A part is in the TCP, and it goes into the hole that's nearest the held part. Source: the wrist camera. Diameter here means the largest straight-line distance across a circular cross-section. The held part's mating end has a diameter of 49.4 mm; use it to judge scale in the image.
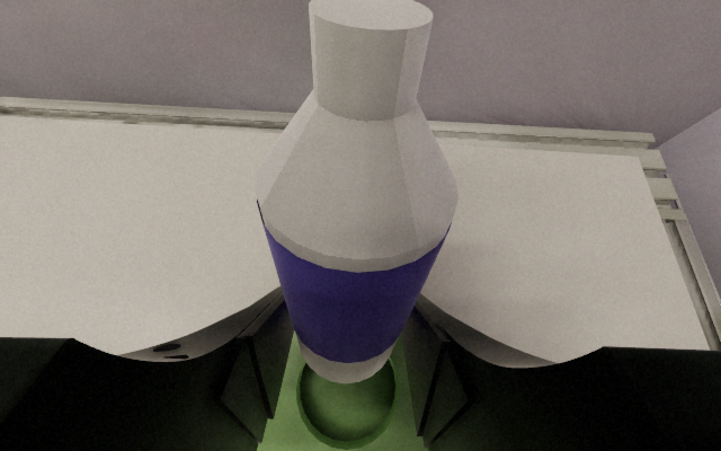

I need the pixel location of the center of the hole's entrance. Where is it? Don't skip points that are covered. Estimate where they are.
(348, 387)

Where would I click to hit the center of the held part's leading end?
(346, 330)

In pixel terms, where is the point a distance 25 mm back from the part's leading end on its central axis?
(348, 310)

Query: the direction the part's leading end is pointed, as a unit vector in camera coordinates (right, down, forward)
[-0.06, 0.64, 0.77]

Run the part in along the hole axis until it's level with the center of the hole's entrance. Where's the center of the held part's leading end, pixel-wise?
(346, 331)

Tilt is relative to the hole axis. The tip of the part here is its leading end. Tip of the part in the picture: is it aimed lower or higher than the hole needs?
lower

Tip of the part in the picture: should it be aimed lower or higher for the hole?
higher

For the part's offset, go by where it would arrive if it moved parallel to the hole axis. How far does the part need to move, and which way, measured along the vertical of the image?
28.3 mm toward the bottom

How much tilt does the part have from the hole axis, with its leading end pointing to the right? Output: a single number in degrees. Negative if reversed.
-1

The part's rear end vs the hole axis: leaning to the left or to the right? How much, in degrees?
1 degree right
